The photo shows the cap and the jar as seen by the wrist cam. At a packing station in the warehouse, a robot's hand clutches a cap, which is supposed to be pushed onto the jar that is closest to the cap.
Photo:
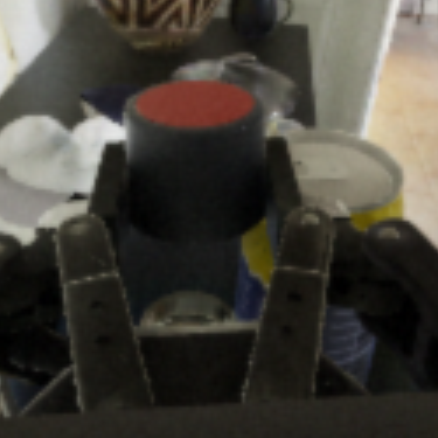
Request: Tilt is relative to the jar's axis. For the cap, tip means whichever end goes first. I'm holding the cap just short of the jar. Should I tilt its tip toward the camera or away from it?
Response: Away from the camera.

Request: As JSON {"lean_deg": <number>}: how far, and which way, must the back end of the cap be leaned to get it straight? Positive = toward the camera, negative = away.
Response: {"lean_deg": 3.5}

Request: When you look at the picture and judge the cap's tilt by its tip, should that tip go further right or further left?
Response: The tip should go further left.

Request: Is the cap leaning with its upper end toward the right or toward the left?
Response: Its upper end is leaning toward the left.
